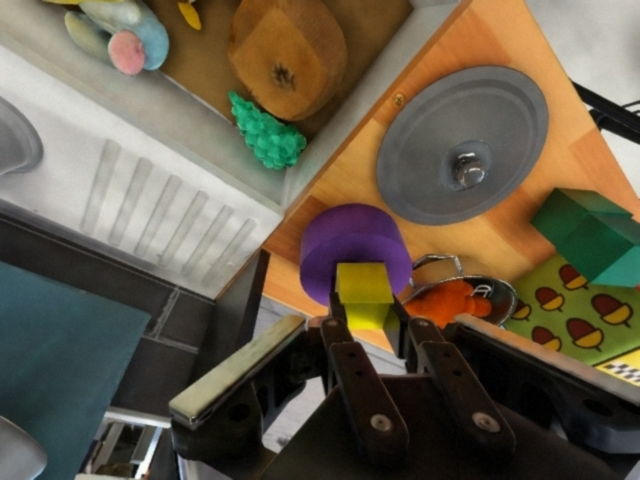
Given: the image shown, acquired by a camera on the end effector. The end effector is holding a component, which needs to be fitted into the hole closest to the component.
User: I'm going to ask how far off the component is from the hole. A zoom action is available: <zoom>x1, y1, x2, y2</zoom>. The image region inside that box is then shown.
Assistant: <zoom>290, 210, 410, 330</zoom>
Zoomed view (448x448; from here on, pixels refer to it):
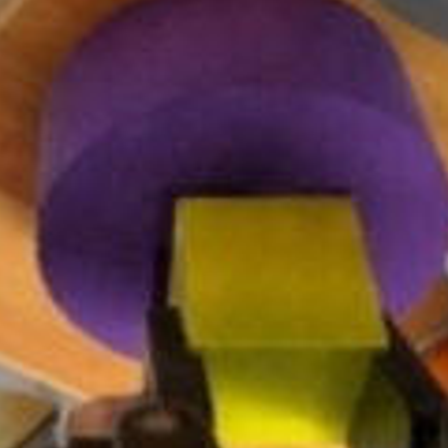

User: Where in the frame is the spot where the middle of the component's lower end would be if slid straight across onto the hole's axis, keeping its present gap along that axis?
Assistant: [248, 277]

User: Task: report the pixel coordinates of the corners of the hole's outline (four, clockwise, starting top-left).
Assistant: [160, 185], [350, 186], [319, 312], [150, 311]

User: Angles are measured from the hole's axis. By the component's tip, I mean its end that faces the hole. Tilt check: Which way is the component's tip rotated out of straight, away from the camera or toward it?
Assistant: The tip is rotated 4.8° toward the camera.

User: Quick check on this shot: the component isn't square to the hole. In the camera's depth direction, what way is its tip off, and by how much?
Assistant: Toward the camera, 4.8°

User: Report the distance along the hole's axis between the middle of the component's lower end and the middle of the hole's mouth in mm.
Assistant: 6.0 mm

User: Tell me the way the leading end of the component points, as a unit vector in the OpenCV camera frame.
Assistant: [-0.02, -0.70, 0.71]

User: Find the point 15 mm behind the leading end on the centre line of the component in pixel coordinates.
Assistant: [266, 325]

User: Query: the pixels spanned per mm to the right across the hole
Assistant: 5.5

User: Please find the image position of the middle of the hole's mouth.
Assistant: [244, 252]

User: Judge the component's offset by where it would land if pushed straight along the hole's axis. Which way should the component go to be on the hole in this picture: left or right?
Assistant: left

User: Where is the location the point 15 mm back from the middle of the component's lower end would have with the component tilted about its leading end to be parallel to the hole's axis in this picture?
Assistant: [266, 321]

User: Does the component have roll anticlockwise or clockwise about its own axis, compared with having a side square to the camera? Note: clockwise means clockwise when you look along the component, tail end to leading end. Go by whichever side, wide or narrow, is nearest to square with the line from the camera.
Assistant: clockwise

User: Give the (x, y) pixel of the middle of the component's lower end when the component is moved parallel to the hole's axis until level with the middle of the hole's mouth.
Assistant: [250, 227]

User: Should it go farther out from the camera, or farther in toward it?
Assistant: Farther out from the camera, 6.3 mm.

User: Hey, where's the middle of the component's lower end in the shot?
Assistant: [255, 252]

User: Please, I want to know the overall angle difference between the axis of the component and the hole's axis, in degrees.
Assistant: 4.9°
